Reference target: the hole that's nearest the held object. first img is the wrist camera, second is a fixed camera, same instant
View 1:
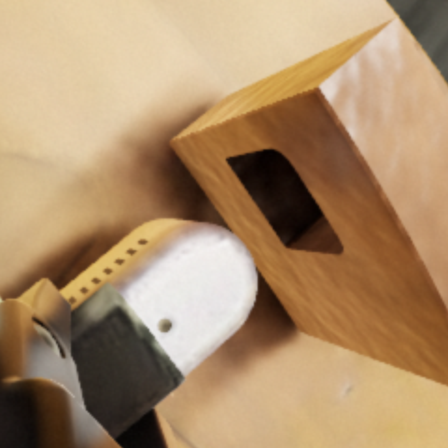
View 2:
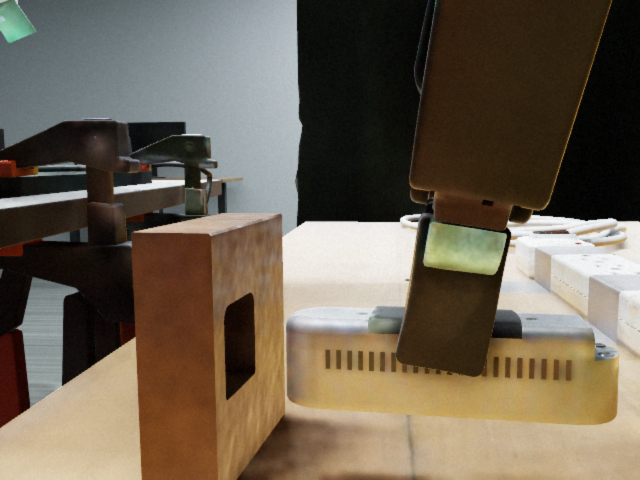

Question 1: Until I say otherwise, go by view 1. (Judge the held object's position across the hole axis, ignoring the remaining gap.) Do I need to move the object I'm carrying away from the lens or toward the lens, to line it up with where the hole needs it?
I need to move it toward the lens.
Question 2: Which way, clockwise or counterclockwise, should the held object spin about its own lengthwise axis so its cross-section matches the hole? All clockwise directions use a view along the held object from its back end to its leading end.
counterclockwise
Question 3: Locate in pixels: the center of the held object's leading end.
(225, 242)
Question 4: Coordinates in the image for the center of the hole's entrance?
(283, 203)
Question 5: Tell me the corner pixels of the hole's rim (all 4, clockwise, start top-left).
(223, 158), (279, 146), (350, 256), (285, 248)
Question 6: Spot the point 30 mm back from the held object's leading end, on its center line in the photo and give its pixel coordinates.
(111, 340)
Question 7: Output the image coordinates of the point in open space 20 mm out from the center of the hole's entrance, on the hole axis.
(212, 266)
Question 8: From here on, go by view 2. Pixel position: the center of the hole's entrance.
(240, 342)
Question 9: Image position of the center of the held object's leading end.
(287, 354)
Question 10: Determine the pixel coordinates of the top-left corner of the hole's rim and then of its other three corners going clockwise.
(223, 308), (253, 289), (255, 372), (226, 402)
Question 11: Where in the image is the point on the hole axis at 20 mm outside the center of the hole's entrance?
(307, 346)
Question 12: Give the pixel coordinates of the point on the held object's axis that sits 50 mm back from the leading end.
(468, 362)
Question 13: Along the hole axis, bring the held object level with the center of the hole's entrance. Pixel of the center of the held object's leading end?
(239, 351)
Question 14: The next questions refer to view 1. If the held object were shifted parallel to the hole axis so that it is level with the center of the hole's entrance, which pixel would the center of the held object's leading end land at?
(274, 198)
